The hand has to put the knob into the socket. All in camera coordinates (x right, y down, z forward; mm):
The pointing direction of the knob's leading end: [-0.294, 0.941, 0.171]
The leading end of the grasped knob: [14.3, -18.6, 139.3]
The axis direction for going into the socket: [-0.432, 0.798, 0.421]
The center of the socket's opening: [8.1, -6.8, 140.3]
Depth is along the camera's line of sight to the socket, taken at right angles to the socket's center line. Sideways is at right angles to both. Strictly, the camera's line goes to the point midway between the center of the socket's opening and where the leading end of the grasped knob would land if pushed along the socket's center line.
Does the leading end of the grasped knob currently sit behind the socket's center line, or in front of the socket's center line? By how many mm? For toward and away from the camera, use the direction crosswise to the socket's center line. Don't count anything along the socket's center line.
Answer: Behind, 5 mm

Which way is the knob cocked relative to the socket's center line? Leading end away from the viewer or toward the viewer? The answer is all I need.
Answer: Toward

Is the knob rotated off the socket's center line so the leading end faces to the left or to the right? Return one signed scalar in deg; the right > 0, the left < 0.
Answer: 11
